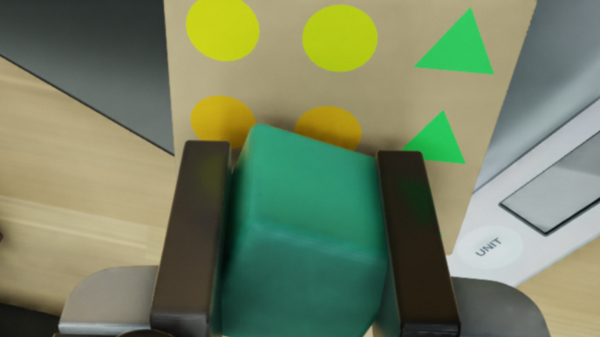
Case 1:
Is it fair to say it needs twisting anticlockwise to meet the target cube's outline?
Yes
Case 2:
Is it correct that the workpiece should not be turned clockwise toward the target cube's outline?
Yes
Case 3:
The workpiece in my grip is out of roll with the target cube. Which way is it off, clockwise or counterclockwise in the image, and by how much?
Clockwise, by 17°.
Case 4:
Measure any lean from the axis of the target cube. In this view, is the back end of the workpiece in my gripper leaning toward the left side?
No
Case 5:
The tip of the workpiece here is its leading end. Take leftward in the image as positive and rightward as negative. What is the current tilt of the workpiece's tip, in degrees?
5°
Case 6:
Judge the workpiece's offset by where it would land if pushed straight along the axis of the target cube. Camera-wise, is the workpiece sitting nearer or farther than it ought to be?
farther
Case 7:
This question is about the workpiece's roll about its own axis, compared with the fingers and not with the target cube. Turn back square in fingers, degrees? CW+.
-18°
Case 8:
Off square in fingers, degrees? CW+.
+18°
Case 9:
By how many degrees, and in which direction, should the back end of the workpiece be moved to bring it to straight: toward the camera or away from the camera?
2°, away from the camera
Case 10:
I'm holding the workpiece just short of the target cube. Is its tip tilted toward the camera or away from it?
Away from the camera.
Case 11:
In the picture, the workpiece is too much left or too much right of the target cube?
Too much left
